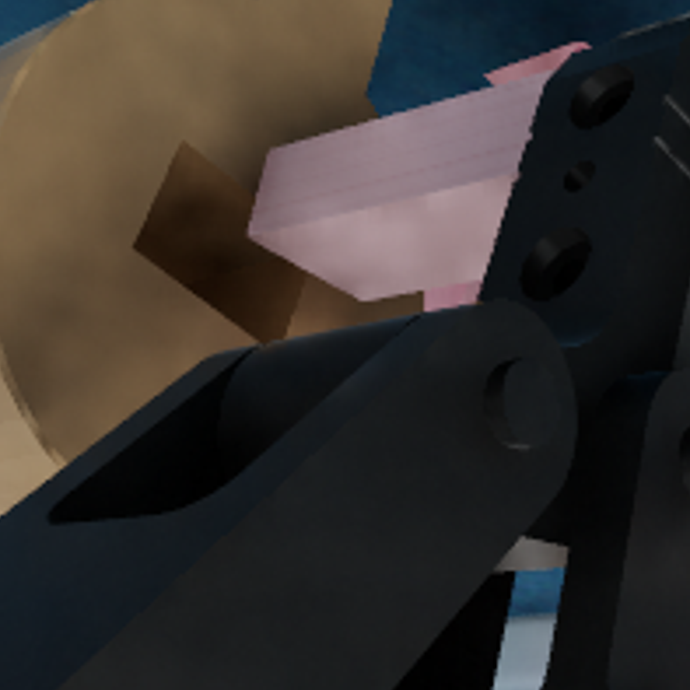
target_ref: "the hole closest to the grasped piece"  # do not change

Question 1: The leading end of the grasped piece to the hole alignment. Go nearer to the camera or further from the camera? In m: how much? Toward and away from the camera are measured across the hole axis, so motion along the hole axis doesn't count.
0.011 m nearer

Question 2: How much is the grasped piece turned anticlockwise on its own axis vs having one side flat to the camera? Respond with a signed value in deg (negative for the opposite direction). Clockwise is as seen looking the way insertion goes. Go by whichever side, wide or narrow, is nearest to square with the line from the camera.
-33

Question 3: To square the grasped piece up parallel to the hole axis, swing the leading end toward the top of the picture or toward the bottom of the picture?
down

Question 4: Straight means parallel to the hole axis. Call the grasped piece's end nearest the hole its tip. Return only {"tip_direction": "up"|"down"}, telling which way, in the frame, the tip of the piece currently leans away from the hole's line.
{"tip_direction": "up"}

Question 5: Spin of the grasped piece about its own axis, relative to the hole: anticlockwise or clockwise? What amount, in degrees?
9 degrees anticlockwise

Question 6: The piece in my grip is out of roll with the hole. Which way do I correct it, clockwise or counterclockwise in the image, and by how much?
Clockwise, by 9°.

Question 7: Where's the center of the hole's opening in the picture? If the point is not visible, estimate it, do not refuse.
(229, 247)

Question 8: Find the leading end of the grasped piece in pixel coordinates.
(316, 226)

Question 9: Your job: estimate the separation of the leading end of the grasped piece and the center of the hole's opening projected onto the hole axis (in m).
0.003

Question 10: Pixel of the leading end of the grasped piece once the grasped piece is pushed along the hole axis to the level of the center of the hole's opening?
(300, 231)

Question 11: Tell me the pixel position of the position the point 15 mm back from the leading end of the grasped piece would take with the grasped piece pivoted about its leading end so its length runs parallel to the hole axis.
(406, 200)
